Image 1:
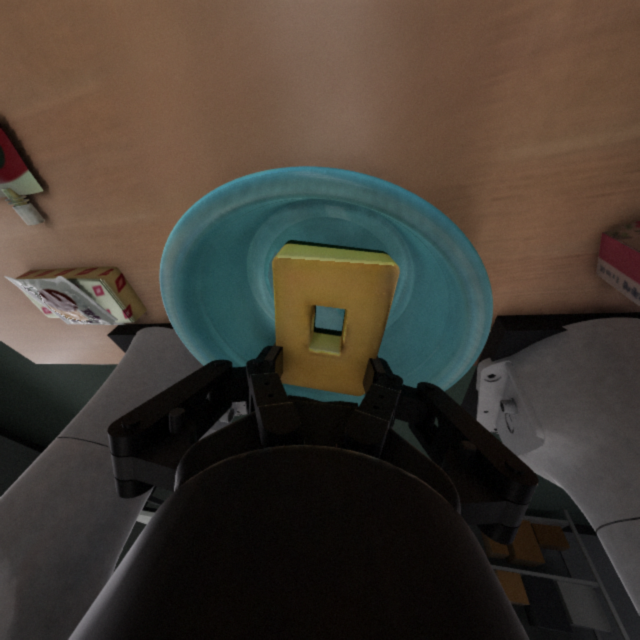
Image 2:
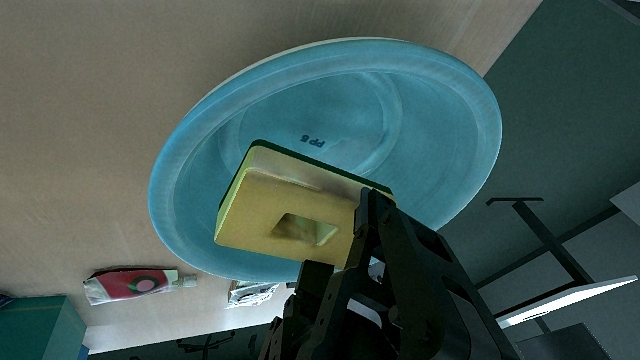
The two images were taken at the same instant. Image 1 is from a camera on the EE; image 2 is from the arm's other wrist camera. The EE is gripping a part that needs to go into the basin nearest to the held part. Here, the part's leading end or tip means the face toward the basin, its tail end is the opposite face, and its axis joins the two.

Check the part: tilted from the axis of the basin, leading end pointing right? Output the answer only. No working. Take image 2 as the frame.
Yes

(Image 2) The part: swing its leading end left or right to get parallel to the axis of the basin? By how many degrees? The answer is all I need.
Left, 5.6 degrees

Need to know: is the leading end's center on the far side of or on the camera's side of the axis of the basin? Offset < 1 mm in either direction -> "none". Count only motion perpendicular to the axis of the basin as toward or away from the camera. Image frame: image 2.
Camera's side

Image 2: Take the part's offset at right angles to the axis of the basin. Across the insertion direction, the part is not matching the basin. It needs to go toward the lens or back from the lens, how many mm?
Back from the lens, 30 mm.

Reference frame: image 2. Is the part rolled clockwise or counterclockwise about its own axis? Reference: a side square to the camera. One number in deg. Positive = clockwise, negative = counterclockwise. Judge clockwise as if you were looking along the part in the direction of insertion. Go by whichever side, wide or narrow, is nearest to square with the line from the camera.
32.4

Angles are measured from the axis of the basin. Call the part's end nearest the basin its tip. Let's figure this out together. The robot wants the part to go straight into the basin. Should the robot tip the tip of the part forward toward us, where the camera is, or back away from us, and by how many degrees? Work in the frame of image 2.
Forward toward us, 6.3 degrees.

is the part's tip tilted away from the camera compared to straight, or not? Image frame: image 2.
yes

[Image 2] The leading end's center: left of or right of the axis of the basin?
Left

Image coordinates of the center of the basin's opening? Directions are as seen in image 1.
(316, 335)

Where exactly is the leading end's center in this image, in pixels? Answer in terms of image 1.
(330, 313)

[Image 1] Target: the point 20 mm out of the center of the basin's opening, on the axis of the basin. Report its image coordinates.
(311, 353)

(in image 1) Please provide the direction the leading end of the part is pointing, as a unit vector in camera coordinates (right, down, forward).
[0.12, -0.55, 0.83]

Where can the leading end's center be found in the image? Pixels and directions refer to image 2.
(306, 197)

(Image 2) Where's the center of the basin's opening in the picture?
(334, 204)

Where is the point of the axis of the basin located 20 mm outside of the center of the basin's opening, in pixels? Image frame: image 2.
(341, 226)

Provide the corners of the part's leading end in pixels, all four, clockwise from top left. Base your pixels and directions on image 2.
(254, 133), (393, 188), (340, 238), (217, 207)

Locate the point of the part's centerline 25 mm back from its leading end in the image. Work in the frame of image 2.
(309, 228)

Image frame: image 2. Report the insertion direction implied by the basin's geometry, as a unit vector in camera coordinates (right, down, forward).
[-0.22, -0.74, 0.63]

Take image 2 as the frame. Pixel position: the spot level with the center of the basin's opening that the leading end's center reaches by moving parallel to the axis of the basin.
(304, 188)

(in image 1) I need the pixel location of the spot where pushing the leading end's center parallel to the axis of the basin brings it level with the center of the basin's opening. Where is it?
(331, 306)

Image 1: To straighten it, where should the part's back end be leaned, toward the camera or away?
It should be leaned away from the camera.

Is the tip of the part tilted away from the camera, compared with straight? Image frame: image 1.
Yes

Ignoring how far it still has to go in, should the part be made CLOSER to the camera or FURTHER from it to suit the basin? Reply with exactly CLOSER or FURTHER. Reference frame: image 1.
FURTHER

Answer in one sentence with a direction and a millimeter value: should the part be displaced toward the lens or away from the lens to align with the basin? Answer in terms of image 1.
It should be displaced 34 mm away from the lens.
